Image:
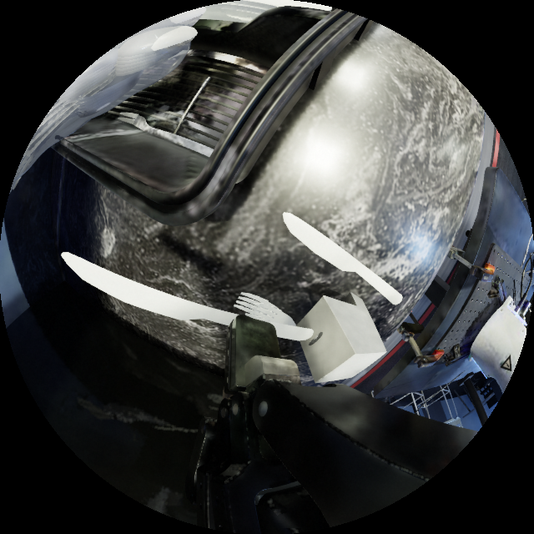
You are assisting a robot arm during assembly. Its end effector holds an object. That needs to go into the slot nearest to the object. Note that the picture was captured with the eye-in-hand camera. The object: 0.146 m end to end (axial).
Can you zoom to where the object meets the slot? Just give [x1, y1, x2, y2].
[240, 290, 340, 390]
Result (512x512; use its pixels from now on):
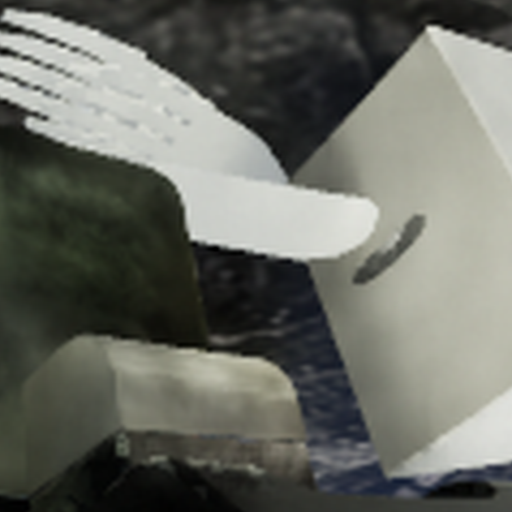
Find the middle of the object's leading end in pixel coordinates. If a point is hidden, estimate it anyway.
(363,235)
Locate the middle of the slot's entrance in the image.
(389,252)
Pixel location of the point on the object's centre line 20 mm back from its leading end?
(238,216)
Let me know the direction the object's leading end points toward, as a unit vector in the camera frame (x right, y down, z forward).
[0.84, 0.32, 0.43]
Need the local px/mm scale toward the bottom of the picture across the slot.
7.8
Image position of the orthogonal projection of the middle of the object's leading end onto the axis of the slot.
(374,251)
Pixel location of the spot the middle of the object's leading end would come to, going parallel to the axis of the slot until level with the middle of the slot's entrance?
(379,237)
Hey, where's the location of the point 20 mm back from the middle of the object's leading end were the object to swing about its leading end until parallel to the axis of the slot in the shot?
(237,218)
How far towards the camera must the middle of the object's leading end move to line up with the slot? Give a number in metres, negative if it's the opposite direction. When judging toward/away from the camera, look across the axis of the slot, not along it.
0.0022
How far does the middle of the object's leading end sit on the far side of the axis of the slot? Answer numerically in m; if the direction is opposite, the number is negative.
0.0022
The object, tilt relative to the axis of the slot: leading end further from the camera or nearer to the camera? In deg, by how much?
further, 1°
